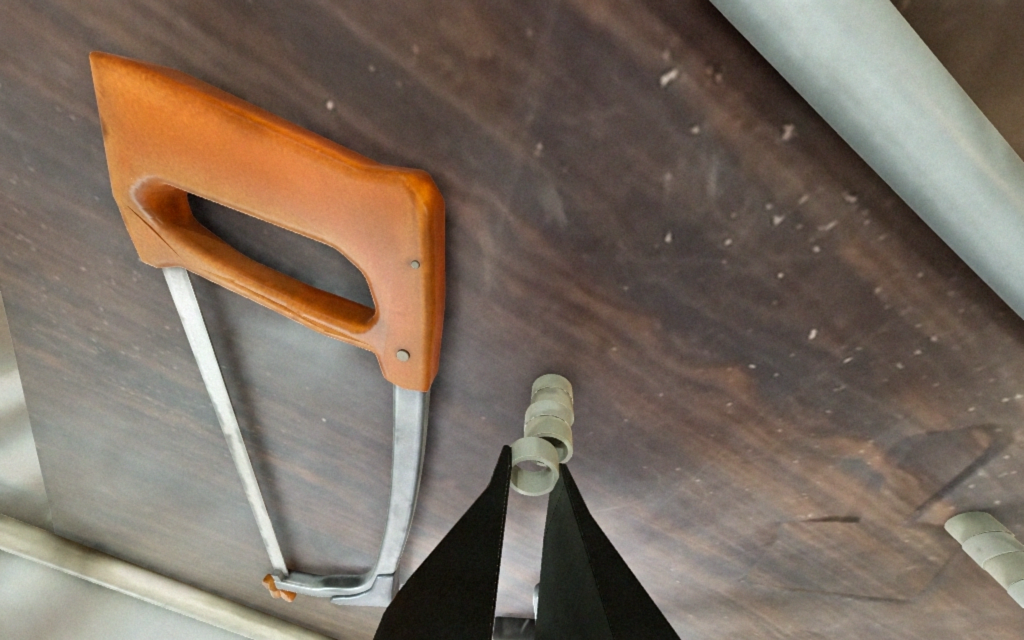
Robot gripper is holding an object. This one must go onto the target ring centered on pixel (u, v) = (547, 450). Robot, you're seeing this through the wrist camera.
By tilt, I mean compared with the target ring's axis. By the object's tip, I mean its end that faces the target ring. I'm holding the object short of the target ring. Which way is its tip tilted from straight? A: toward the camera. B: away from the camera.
B
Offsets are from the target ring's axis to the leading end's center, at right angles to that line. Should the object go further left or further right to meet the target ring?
right
